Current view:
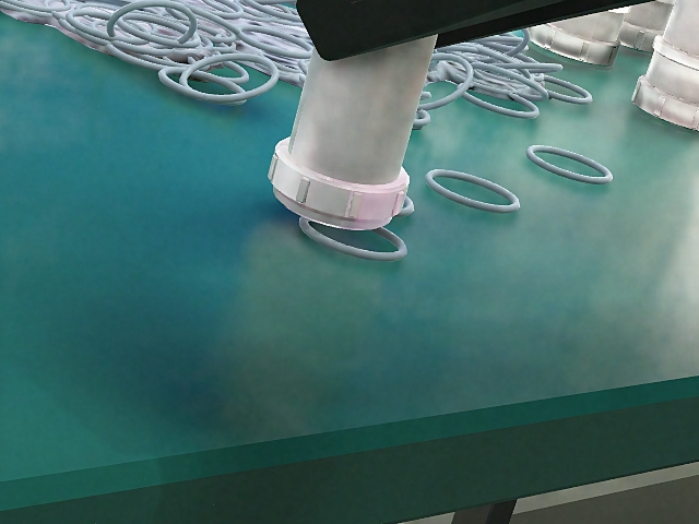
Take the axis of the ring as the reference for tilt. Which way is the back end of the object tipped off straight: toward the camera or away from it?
The back end is tipped toward the camera.

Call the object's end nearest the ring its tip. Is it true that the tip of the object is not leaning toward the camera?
Yes

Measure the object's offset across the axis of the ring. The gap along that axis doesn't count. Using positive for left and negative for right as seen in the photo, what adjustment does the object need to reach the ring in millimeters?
-6.4 mm

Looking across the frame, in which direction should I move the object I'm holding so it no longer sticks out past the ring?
To the right.

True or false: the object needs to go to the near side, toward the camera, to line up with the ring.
True

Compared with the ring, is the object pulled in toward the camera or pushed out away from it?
Pushed out

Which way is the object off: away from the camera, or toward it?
away

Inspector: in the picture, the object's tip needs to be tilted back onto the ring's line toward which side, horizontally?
Left

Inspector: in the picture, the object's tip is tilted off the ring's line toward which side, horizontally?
Right

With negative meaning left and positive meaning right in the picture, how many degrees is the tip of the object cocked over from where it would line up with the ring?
2°
